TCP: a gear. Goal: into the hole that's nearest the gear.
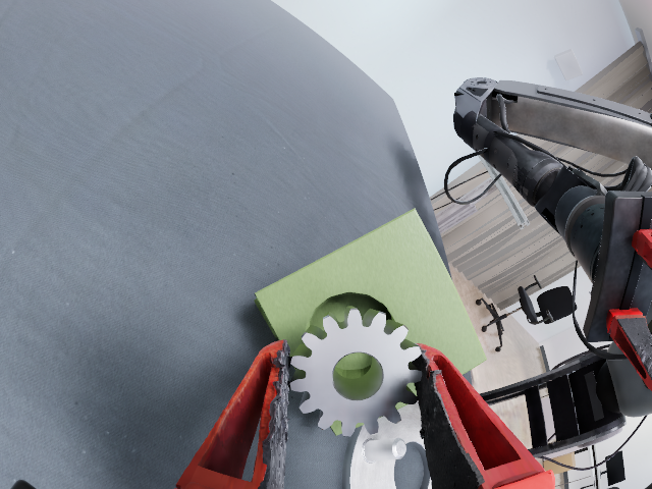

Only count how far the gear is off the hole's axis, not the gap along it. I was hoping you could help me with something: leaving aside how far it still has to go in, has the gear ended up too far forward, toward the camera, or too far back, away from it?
back

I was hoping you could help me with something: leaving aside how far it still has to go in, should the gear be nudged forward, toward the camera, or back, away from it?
forward

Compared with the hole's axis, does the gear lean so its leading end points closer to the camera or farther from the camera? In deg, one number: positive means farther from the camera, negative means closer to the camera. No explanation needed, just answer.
7

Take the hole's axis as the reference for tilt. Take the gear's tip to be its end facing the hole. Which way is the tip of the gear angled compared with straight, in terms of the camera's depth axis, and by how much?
Away from the camera, 7°

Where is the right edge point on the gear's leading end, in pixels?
(406, 357)

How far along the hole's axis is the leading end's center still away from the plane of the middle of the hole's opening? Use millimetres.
Unclear from nearly end-on: roughly 23 to 38 mm. A look from the side would help.

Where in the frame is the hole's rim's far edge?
(350, 381)

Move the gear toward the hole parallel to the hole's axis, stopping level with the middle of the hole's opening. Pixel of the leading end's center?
(352, 343)

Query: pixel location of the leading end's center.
(352, 360)

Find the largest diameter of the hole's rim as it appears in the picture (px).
93 px

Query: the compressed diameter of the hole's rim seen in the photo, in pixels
88 px

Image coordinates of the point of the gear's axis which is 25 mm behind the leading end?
(357, 376)

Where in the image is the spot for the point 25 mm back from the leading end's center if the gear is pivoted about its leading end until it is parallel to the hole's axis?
(352, 385)

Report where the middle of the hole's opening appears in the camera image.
(351, 338)
